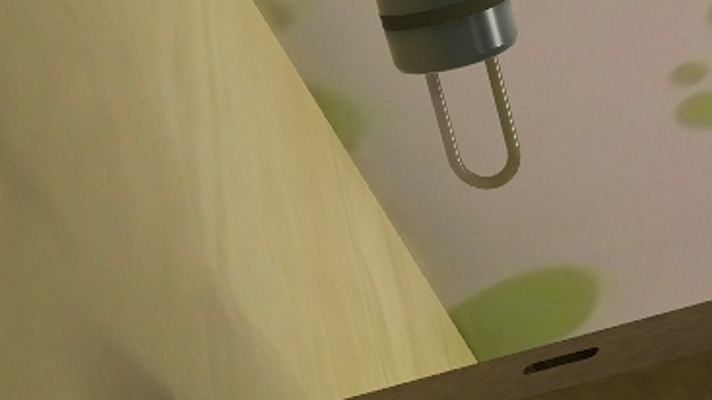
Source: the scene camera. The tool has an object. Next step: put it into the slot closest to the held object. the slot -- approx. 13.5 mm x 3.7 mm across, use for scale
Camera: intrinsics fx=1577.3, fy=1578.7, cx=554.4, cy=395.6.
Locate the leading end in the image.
[492, 189]
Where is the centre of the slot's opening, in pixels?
[560, 360]
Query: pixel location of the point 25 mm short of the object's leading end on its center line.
[450, 28]
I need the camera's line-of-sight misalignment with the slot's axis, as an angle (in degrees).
68.3°
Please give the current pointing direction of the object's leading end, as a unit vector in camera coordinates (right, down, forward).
[0.23, 0.89, 0.39]
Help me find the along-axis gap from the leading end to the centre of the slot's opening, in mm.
29.9 mm
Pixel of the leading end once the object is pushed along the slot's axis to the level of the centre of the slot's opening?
[566, 355]
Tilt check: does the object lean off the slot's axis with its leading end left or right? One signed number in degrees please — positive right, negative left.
-9.1
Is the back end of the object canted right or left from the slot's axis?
right
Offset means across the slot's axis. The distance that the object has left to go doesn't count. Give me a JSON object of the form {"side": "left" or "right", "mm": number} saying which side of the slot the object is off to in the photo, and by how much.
{"side": "right", "mm": 1.3}
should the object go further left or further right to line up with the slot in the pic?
further left
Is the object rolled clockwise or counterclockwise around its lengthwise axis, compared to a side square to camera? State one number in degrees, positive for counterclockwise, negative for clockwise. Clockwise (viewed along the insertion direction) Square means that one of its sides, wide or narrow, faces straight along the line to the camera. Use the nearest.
-21.4
